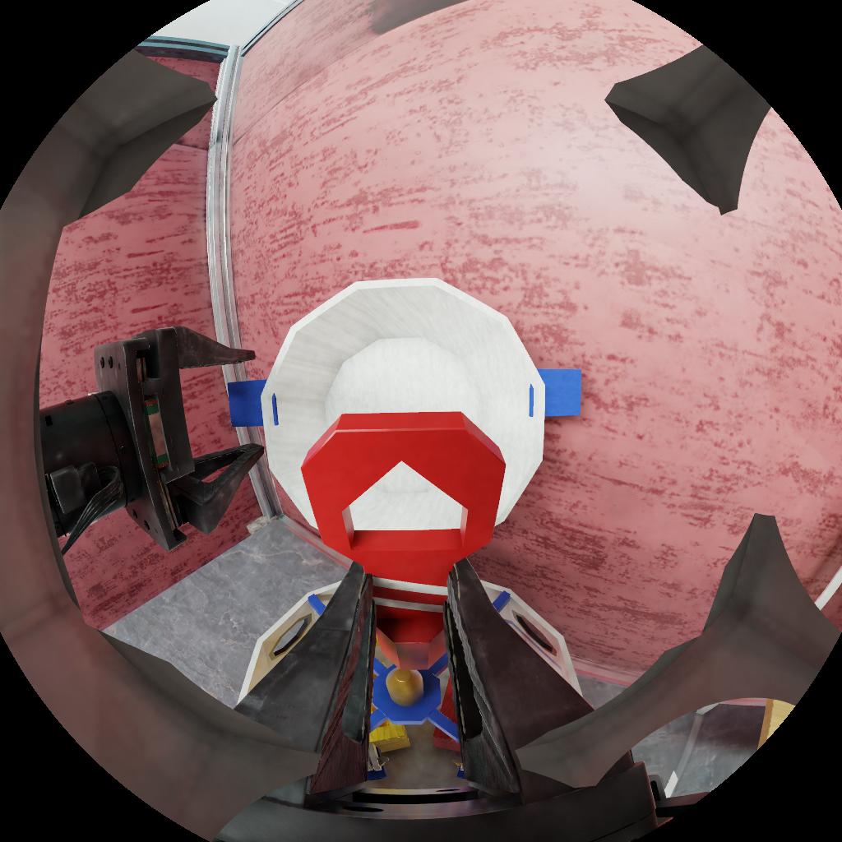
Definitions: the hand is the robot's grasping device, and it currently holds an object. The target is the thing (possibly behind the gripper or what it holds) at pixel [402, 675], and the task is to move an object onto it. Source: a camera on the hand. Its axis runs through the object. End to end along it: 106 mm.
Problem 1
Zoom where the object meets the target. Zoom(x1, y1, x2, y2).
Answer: zoom(370, 600, 480, 710)
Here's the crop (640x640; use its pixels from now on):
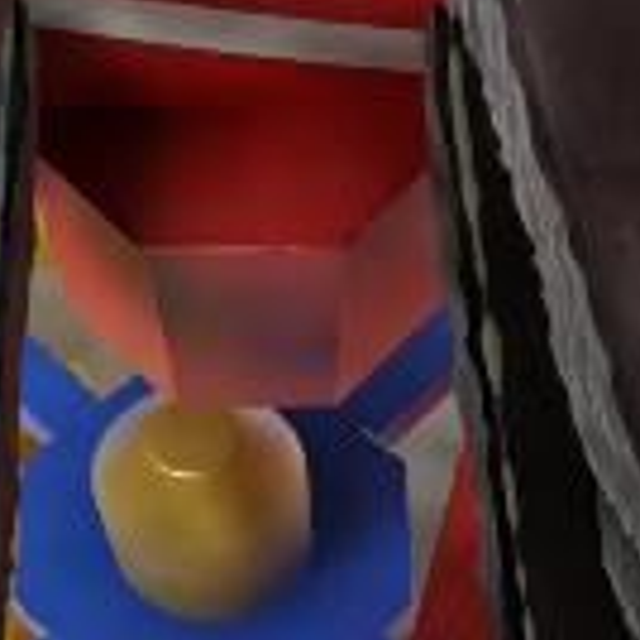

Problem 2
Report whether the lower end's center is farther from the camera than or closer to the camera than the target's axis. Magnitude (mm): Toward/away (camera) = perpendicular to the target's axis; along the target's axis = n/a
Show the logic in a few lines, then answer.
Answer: Lower end at [255, 246], target at [191, 437]
Gap along the axis ≈ 16.1 mm
Pushed straight on, it lands at [264, 332]
Its miss has a component of 95.2 px farther from the camera
Scale that way ≈ 11.04 px/mm
Offset = 95.2 / 11.04 = 8.6 mm
Final answer: 8.6 mm farther

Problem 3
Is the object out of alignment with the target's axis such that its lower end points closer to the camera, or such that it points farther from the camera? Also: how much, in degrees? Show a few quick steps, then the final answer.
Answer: If it were straight, the object would be seen about 27° from end-on
It's seen about 22° from end-on
Its top leans 27 - 22 = 5° closer to the camera, so its lower end points farther from the camera
Final answer: 5 degrees farther

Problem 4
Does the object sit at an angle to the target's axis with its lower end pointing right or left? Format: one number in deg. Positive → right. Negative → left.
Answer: 0
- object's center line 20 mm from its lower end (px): [246, 137]
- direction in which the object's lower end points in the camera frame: [0.01, 0.87, 0.49]
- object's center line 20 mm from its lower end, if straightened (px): [241, 114]
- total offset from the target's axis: 11.0 mm
